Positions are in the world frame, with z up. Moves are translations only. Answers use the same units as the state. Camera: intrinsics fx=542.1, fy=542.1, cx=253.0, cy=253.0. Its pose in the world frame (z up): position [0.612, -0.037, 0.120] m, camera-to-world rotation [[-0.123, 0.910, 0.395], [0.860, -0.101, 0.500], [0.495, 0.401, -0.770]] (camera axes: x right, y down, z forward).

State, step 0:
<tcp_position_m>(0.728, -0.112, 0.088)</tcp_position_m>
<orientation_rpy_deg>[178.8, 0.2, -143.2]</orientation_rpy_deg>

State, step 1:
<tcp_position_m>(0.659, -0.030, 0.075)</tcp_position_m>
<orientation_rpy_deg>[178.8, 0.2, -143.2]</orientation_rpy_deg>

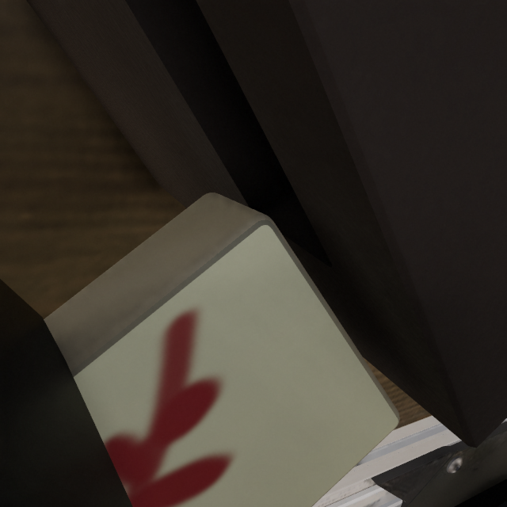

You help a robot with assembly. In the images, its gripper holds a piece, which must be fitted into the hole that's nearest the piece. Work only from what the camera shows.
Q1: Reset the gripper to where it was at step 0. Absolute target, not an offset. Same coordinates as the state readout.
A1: (0.728, -0.112, 0.088)
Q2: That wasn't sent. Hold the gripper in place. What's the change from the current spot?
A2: (0.000, 0.000, 0.000)
